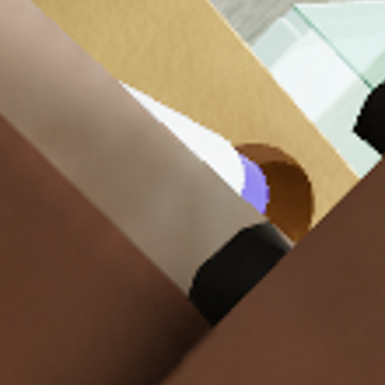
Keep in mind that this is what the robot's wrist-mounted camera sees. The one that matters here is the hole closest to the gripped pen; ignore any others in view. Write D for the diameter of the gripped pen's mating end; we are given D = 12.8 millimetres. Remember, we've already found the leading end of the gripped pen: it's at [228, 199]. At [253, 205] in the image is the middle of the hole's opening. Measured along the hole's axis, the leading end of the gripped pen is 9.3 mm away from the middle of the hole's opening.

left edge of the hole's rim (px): [190, 205]
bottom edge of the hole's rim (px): [252, 267]
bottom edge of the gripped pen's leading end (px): [224, 244]
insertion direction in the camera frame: [-0.01, 0.11, 0.99]
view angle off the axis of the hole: 5.9 degrees
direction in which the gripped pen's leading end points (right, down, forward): [0.36, 0.29, 0.88]
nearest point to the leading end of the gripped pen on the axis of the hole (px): [245, 202]
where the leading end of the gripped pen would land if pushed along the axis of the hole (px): [237, 202]
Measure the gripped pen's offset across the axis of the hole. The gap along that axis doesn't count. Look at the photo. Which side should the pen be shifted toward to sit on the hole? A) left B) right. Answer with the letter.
B
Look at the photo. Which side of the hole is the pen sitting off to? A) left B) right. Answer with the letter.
A
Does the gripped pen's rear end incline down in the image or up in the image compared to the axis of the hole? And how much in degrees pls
Can't tell exactly from this view: somewhere between 39.0 degrees up and 43.0 degrees down. A closer look or another angle would help.
